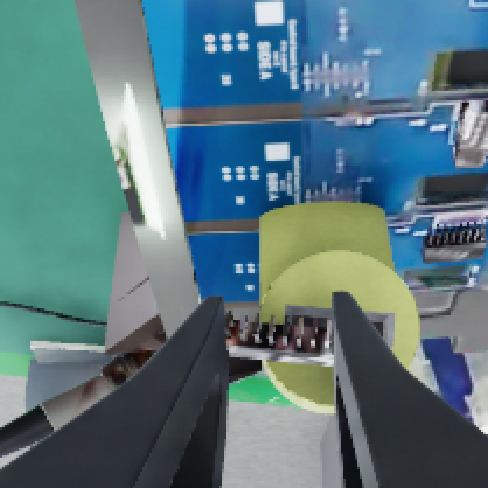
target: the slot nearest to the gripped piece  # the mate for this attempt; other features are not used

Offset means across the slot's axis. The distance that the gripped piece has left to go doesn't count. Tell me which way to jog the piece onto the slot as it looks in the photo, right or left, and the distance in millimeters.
Right, 14 millimeters
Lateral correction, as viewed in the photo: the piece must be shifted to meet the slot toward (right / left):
Right
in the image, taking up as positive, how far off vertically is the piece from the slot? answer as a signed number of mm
-10 mm
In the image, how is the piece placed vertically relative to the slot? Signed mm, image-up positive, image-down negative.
-10 mm
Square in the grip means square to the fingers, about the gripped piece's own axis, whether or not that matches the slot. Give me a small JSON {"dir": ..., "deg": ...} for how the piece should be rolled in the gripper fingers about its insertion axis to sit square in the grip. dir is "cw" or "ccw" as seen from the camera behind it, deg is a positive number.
{"dir": "ccw", "deg": 7}
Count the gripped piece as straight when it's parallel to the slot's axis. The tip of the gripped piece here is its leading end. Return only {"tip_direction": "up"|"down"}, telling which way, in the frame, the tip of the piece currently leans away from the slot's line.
{"tip_direction": "down"}
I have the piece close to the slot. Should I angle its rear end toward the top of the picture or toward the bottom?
Bottom
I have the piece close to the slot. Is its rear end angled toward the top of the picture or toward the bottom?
Top
